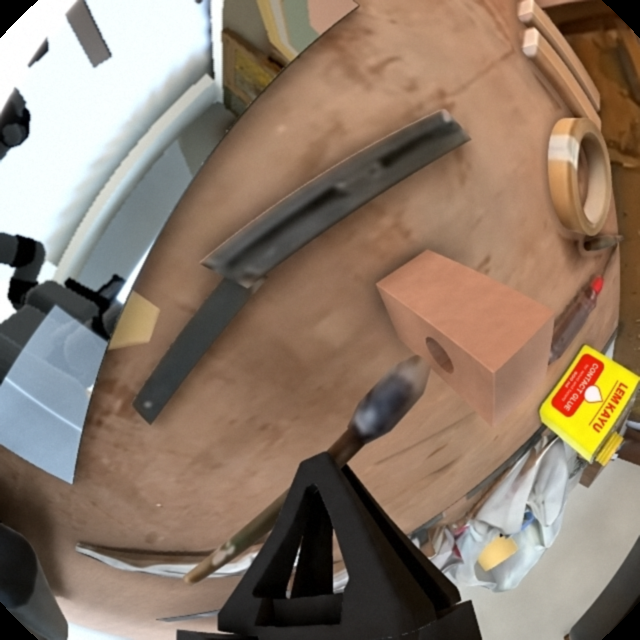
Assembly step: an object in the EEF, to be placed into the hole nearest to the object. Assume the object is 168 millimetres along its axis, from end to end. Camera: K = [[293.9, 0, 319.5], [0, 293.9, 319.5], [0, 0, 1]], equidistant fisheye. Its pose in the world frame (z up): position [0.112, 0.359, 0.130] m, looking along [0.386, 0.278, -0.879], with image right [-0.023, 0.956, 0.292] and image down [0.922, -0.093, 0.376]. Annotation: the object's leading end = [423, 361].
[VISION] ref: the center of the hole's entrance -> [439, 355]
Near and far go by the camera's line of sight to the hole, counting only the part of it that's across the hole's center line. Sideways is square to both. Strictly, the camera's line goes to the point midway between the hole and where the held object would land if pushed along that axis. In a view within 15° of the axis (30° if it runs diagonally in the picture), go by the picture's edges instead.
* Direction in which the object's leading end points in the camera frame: [0.69, -0.72, 0.12]
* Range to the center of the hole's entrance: 13.1 cm
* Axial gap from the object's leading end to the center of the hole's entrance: 8.1 mm
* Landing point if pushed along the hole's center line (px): [437, 350]

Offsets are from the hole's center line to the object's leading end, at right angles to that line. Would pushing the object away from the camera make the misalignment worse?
No

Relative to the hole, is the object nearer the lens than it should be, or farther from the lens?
Nearer

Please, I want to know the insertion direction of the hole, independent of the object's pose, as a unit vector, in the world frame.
[-0.51, 0.86, 0.00]

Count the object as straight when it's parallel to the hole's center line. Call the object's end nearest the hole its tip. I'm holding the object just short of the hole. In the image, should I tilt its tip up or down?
Down

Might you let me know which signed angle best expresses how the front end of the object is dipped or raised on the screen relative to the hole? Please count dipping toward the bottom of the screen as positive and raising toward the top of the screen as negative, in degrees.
-13°

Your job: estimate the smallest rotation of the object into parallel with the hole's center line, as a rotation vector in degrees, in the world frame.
[9, 5, -9]
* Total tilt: 13°
